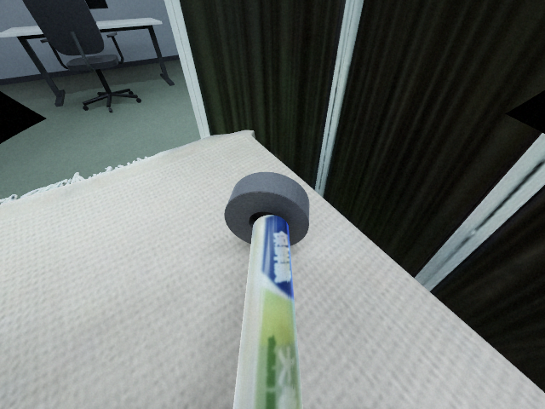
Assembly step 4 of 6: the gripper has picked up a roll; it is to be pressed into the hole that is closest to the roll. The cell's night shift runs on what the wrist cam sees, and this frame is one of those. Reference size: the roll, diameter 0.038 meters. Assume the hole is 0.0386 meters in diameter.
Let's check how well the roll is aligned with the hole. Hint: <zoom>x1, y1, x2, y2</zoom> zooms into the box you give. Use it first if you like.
<zoom>150, 179, 380, 409</zoom>
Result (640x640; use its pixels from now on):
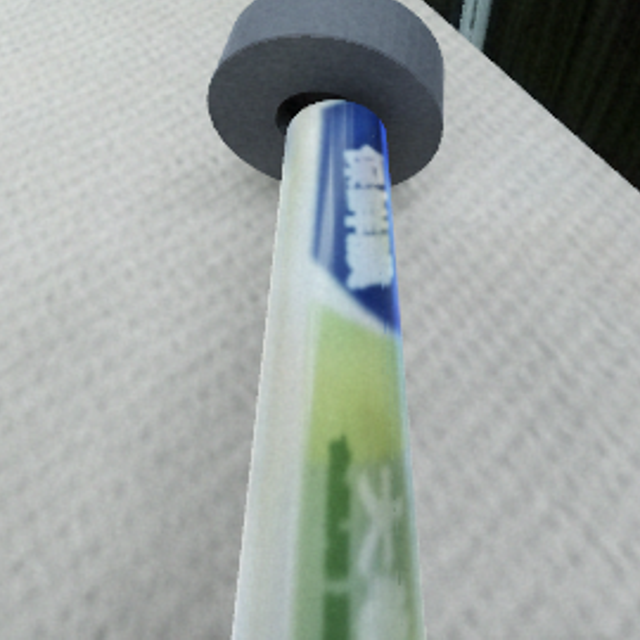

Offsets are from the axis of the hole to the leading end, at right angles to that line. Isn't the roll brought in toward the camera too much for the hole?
Yes

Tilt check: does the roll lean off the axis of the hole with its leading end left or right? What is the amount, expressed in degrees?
6° left

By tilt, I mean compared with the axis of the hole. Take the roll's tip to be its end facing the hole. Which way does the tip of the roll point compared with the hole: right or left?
Left

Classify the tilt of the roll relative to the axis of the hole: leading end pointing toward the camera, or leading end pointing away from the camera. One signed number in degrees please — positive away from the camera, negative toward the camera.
9

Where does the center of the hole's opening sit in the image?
(322, 124)

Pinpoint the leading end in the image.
(336, 135)

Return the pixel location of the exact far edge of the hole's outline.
(317, 153)

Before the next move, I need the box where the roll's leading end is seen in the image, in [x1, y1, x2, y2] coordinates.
[287, 97, 385, 170]

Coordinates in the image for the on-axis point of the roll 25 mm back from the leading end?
(335, 184)

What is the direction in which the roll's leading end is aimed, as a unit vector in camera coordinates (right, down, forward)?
[0.00, -0.60, 0.80]

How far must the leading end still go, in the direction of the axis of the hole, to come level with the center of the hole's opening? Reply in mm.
9.1 mm

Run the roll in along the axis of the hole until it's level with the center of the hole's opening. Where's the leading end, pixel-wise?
(339, 118)

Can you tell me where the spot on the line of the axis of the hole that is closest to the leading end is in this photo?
(319, 142)
